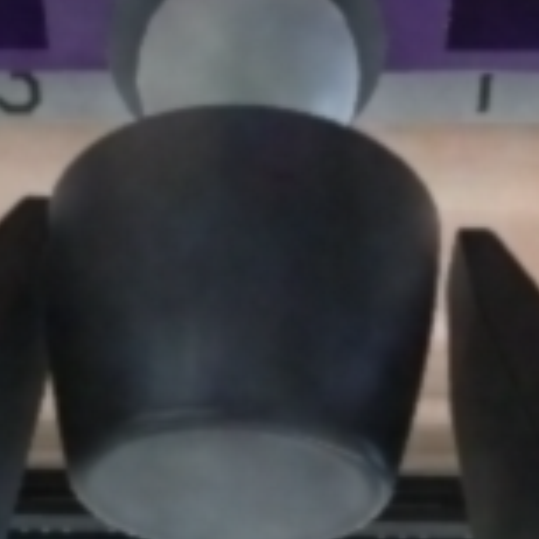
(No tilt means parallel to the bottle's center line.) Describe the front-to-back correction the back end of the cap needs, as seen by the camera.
Leaning toward the camera
